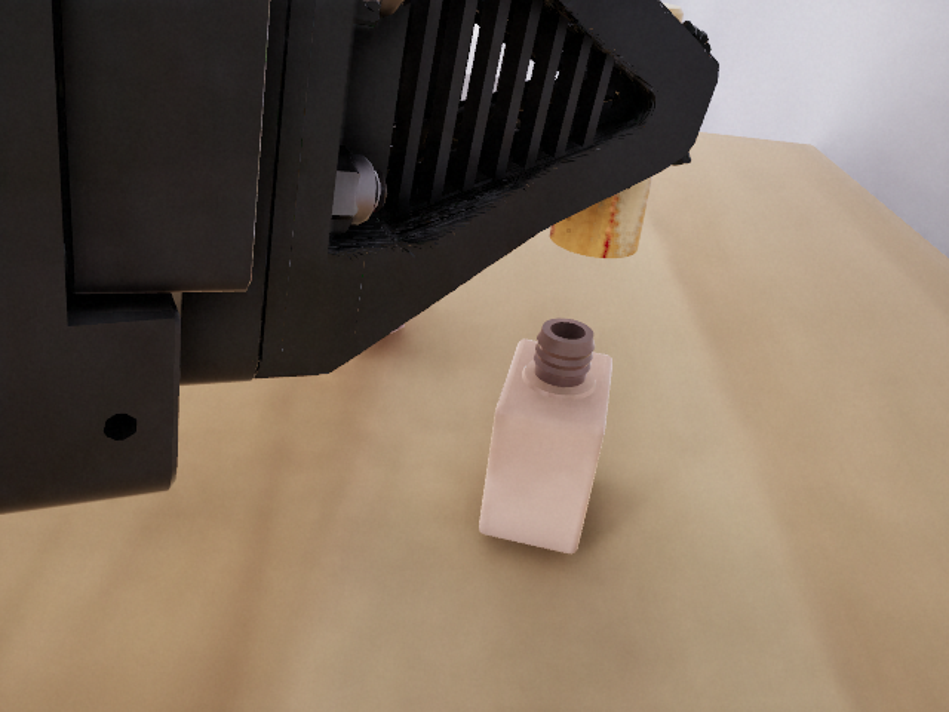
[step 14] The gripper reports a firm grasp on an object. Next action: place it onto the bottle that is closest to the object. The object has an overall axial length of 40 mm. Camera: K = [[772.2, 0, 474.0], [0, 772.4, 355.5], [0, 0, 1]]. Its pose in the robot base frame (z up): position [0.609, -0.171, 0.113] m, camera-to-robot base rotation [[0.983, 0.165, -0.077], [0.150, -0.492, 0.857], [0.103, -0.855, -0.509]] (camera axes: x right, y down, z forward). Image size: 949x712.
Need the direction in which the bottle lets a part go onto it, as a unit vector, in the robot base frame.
[0.00, 0.00, -1.00]
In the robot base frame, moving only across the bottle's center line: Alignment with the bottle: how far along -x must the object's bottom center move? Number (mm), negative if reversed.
1.6
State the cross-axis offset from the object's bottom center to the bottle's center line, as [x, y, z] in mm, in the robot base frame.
[-1.6, -1.3, 0.0]
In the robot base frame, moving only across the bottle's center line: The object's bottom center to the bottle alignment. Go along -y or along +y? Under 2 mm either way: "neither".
neither
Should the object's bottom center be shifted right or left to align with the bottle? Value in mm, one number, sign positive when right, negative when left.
-1.5
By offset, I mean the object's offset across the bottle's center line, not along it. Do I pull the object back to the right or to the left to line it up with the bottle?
left
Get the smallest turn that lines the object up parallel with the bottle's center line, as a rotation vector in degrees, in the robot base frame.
[1, 0, 0]
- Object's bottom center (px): [593, 240]
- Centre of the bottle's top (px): [567, 330]
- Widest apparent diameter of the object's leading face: 90 px
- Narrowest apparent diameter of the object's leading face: 31 px
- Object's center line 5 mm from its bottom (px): [598, 214]
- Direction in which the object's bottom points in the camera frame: [-0.10, 0.86, 0.49]
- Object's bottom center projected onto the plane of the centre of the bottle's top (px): [576, 328]
